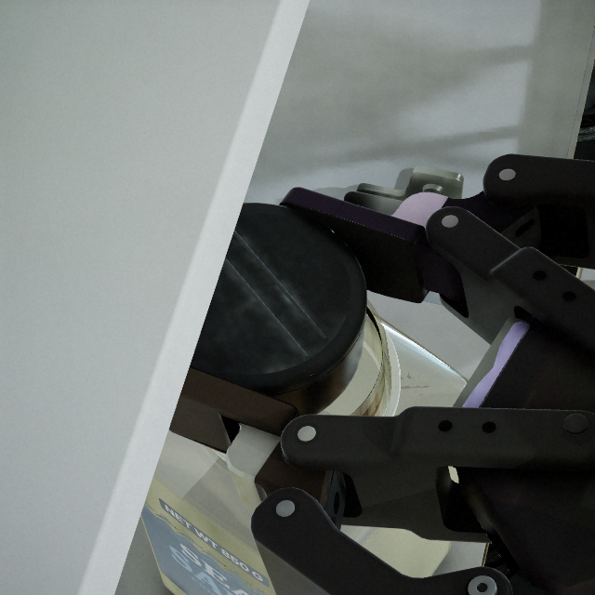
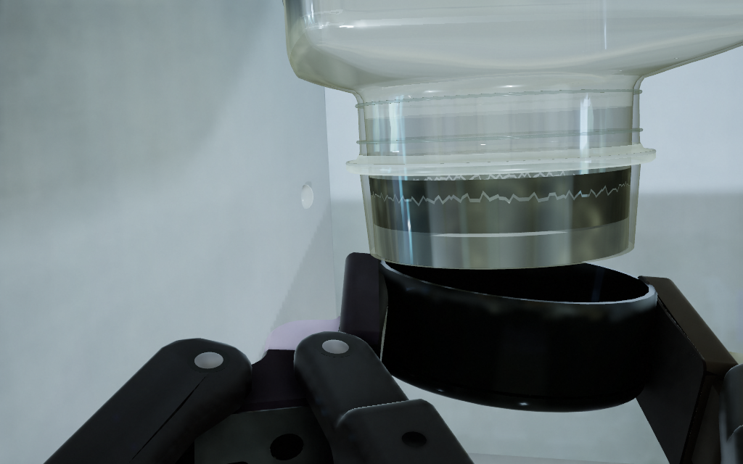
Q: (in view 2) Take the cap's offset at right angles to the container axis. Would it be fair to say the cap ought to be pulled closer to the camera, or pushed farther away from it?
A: pulled
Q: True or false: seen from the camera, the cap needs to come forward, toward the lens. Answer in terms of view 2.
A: True
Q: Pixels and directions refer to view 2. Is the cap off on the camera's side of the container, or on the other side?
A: the other side
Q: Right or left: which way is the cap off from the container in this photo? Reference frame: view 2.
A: It's off to the right.
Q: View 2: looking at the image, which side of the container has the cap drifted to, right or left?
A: right
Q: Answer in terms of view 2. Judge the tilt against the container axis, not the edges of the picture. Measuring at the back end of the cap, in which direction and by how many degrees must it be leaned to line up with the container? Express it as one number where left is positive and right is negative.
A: -7.6°
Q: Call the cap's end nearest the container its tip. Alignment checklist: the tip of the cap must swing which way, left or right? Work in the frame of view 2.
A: left
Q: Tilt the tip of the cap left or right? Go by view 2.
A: Left
